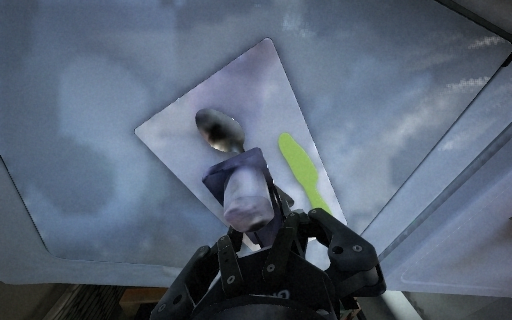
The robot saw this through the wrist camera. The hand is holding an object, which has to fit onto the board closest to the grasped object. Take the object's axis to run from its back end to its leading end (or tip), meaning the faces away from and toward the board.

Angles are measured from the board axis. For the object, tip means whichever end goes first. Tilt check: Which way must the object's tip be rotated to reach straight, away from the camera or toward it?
The tip must be rotated 8.1° away from the camera.

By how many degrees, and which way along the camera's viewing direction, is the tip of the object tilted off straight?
8.1° toward the camera

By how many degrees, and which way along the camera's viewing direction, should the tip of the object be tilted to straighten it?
8.1° away from the camera

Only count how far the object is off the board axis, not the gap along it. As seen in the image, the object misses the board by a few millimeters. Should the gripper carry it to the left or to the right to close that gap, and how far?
To the right, 13.1 mm

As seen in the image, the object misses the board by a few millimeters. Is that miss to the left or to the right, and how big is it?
To the left, 13.1 mm

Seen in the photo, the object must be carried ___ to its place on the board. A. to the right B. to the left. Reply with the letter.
A

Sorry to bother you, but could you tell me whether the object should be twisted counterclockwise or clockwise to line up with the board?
Counterclockwise
